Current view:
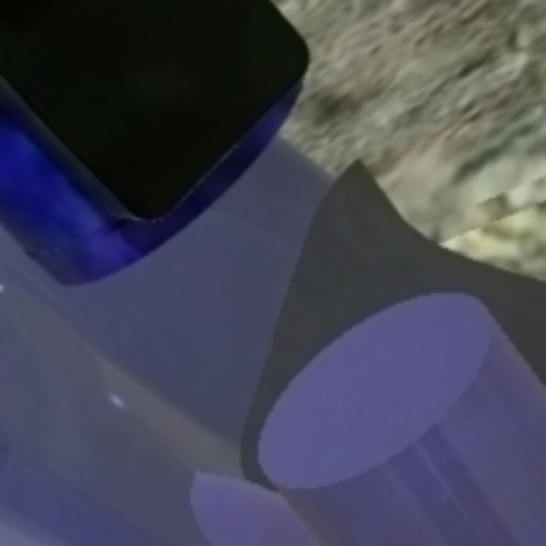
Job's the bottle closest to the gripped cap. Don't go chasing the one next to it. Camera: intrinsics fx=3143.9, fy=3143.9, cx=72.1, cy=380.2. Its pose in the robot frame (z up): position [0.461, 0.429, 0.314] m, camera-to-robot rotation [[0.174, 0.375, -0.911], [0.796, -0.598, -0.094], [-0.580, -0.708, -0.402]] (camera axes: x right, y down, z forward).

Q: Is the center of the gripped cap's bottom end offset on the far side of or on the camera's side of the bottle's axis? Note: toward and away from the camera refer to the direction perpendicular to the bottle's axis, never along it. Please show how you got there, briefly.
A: Leading end at (175, 166), bottle at (372, 388)
Gap along the axis ≈ 28.1 mm
Pushed straight on, it lands at (342, 384)
Its miss has a component of 21.3 px away from the camera
Scale that way ≈ 4.81 px/mm
Offset = 21.3 / 4.81 = 4.4 mm
Answer: Far side
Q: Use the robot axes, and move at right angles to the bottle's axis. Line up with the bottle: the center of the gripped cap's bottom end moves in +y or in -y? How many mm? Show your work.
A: Move right ≈ 2.0 mm, along [-0.03, 1.00, 0.00]
Move away from the camera ≈ -4.4 mm, along [-1.00, -0.03, 0.00]
y: 2.0 × 1.0 + -4.4 × -0.03 = 2.1 mm
Answer: 2.1 mm +y
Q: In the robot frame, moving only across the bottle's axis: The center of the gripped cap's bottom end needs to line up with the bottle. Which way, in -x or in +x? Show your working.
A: Move right ≈ 2.0 mm, along [-0.03, 1.00, 0.00]
Move away from the camera ≈ -4.4 mm, along [-1.00, -0.03, 0.00]
x: 2.0 × -0.03 + -4.4 × -1.0 = 4.3 mm
Answer: +x
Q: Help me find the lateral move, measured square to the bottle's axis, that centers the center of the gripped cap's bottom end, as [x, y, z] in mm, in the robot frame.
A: [4.4, 2.1, 0.0]
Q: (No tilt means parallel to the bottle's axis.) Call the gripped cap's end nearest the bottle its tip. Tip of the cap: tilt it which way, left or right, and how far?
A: 4° to the left
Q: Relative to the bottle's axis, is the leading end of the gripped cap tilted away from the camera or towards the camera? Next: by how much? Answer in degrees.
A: 4° towards
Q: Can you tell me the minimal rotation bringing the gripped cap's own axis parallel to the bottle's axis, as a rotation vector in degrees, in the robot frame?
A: [-4, 4, 0]
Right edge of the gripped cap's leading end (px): (301, 54)
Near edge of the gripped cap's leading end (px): (206, 210)
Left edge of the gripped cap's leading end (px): (50, 277)
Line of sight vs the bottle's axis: 63°
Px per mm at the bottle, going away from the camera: 4.9
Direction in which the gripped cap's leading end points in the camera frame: [0.65, 0.69, 0.33]
